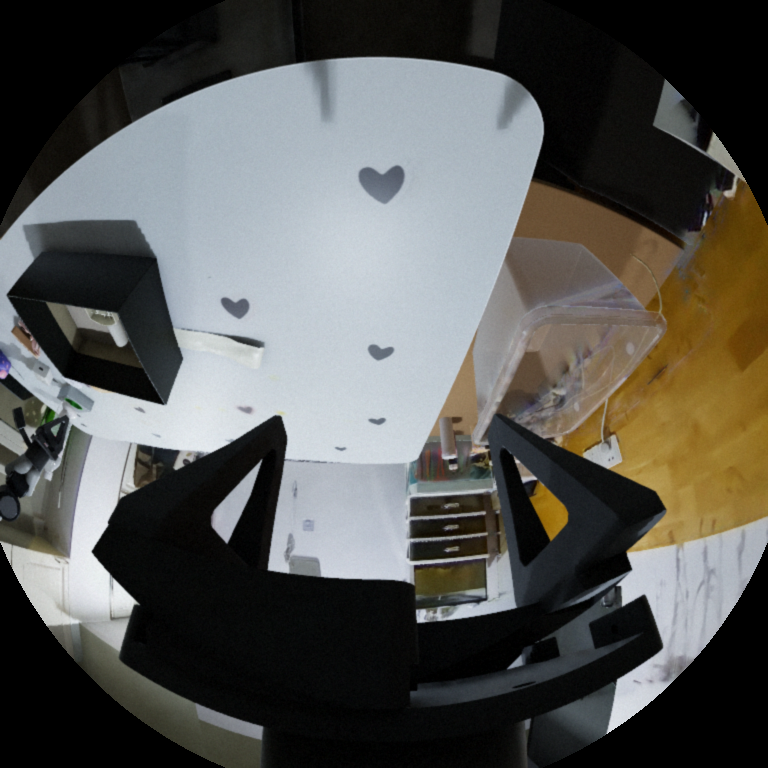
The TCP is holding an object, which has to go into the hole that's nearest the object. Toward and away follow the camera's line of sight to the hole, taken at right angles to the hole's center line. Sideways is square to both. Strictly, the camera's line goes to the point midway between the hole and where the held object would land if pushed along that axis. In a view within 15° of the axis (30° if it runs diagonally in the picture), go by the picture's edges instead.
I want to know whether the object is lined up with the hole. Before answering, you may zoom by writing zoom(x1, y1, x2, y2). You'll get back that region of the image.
zoom(20, 360, 120, 460)
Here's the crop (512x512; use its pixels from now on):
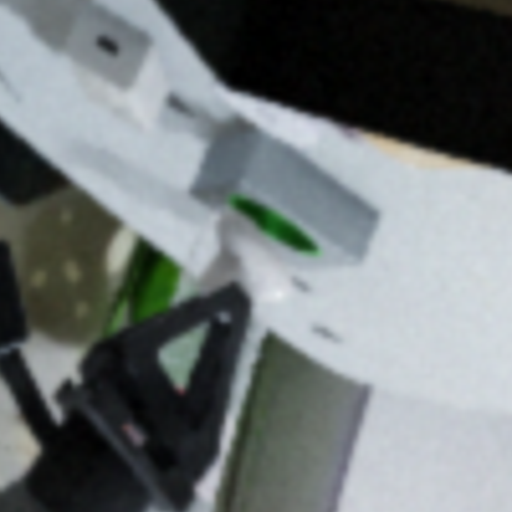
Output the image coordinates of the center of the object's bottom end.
(259, 249)
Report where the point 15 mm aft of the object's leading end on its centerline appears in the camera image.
(241, 271)
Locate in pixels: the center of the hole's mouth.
(274, 226)
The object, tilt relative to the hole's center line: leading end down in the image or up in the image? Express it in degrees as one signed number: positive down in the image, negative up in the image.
18
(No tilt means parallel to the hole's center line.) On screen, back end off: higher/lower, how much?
Higher, 18°
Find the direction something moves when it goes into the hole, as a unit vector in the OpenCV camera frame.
[-0.01, -0.85, 0.53]
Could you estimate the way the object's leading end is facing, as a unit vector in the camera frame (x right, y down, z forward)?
[0.03, -0.63, 0.77]
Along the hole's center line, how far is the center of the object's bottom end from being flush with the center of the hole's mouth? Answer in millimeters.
13.6 mm
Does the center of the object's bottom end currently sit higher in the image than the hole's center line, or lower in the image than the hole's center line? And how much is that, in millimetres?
Can't tell exactly from this view: probably between 9.0 mm higher and 3.0 mm lower. A closer look or another angle would help.
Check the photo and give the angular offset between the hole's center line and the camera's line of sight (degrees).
78
